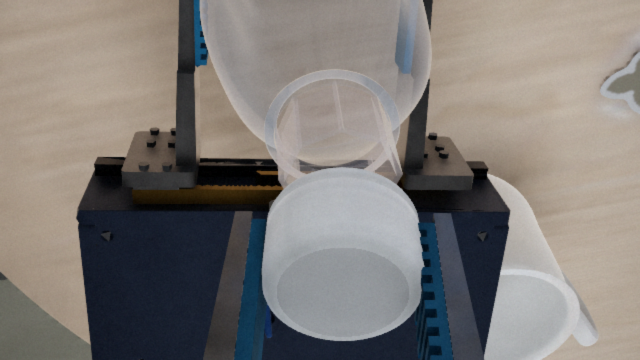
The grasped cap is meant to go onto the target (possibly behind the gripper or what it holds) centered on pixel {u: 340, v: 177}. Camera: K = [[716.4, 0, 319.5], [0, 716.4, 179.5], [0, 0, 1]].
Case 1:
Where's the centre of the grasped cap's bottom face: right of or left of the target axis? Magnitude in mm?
0.9 mm left
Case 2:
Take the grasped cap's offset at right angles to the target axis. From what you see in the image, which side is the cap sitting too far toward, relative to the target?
The left
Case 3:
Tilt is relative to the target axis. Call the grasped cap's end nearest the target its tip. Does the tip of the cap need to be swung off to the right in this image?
No.
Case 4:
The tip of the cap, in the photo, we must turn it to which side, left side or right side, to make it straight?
left
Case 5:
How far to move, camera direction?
5.8 mm toward the camera.
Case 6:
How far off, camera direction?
5.8 mm too far from the camera.
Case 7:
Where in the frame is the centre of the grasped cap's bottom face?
[342, 219]
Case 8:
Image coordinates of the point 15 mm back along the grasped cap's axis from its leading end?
[342, 269]
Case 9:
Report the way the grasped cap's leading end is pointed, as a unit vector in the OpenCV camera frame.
[0.02, -0.63, 0.77]
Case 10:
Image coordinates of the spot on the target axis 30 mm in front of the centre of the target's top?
[355, 278]
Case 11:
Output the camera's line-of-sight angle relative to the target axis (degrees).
40
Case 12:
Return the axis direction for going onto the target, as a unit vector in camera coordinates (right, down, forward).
[-0.07, -0.64, 0.76]
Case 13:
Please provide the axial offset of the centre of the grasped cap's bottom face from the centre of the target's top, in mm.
7.4
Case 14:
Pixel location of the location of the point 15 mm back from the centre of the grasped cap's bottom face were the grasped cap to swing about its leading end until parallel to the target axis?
[349, 270]
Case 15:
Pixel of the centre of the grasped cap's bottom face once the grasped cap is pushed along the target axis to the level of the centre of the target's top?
[339, 197]
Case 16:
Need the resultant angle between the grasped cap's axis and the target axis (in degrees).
6
